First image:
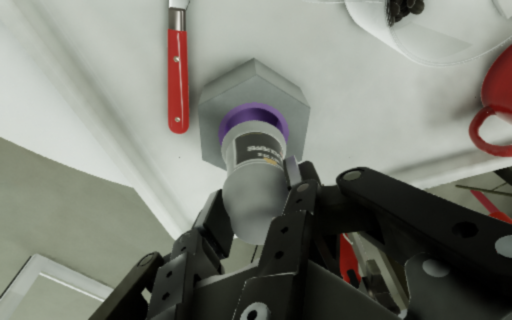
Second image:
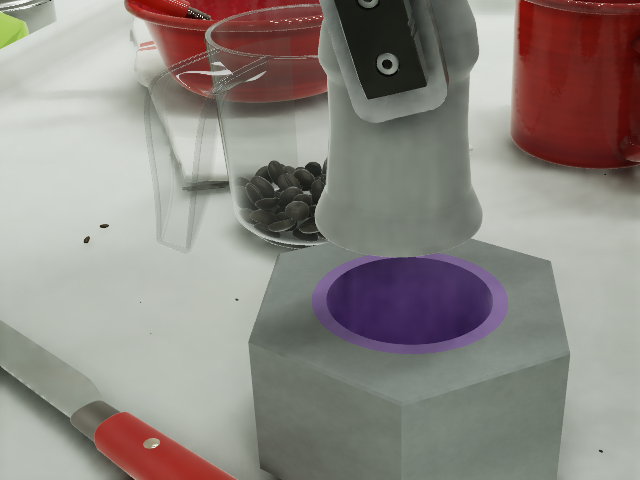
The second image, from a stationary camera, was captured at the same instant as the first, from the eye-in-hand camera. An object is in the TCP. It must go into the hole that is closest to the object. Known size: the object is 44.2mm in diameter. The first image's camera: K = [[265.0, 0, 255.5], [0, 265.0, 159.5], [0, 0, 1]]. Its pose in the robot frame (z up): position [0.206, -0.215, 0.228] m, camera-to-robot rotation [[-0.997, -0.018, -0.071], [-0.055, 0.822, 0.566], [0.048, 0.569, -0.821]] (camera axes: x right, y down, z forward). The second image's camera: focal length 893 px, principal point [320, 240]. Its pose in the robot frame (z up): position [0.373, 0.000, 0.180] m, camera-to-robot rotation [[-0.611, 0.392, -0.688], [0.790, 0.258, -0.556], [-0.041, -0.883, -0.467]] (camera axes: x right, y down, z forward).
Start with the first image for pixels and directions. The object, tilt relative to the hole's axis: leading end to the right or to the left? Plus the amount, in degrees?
0 degrees
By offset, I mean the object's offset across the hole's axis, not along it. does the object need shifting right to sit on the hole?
yes
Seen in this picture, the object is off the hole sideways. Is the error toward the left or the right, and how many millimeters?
Toward the left, 0.7 mm
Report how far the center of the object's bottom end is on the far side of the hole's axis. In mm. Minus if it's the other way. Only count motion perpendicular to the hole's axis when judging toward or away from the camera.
-3.0
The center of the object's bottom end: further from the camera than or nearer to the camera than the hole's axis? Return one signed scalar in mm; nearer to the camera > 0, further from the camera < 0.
3.0
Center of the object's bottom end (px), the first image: [253, 149]
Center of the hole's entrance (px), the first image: [253, 135]
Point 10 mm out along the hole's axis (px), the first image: [254, 142]
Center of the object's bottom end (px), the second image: [398, 219]
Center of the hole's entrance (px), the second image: [408, 297]
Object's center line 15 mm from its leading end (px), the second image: [398, 167]
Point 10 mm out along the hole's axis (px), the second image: [409, 266]
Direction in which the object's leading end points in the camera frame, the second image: [0.04, 0.89, 0.46]
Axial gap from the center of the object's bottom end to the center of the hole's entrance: 23.9 mm
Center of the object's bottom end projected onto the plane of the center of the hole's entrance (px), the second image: [398, 295]
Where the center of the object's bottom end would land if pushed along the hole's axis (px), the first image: [252, 132]
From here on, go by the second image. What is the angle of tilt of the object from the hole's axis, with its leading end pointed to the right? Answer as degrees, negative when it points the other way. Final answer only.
0
